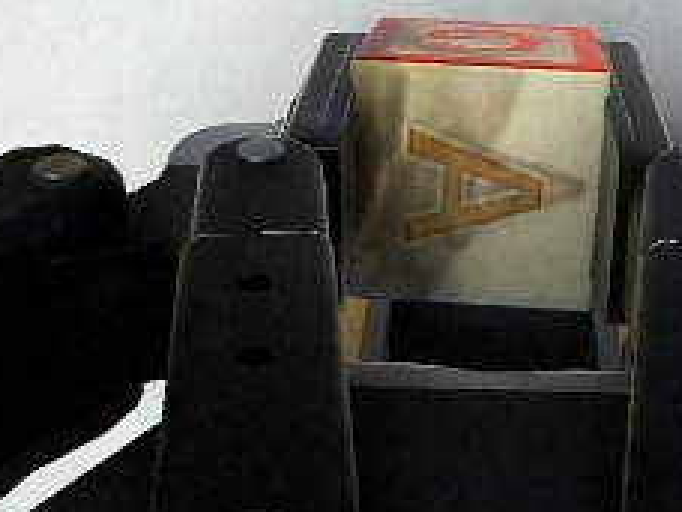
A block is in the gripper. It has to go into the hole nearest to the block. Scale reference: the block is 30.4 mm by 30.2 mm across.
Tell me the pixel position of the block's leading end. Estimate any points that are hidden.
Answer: [471, 262]
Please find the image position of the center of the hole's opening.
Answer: [490, 368]
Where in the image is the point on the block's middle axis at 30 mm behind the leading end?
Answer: [483, 43]
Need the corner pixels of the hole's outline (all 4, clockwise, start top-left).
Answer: [390, 293], [593, 306], [609, 457], [370, 441]
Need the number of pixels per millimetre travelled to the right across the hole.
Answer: 7.1
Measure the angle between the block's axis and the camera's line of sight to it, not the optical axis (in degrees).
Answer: 69°
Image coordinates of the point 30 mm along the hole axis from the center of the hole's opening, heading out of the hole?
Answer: [507, 191]
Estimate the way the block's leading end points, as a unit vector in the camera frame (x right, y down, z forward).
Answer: [-0.04, 0.96, 0.29]
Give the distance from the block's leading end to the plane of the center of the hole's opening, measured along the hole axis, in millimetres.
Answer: 16.8 mm
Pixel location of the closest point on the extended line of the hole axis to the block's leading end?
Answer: [499, 274]
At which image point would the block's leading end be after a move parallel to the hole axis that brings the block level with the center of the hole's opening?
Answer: [464, 356]
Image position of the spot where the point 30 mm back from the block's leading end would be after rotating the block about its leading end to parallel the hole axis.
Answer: [485, 64]
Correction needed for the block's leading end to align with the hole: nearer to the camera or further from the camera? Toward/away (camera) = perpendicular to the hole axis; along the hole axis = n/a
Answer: Nearer
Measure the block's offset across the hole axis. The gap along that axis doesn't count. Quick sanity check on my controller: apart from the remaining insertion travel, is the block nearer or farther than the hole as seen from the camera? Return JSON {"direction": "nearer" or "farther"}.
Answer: {"direction": "farther"}
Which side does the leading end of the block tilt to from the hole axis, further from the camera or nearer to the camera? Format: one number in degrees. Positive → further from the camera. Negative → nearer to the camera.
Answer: -15
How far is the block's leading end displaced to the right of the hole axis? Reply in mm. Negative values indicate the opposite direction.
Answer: -4.0
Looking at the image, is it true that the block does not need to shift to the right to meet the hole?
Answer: No
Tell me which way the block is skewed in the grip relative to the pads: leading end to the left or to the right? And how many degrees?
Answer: 0°
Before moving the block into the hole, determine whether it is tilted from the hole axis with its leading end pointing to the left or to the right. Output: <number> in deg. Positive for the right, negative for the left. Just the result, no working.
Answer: 1
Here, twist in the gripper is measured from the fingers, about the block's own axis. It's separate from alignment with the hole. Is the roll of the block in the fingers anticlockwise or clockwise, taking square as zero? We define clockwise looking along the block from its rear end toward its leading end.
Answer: Clockwise
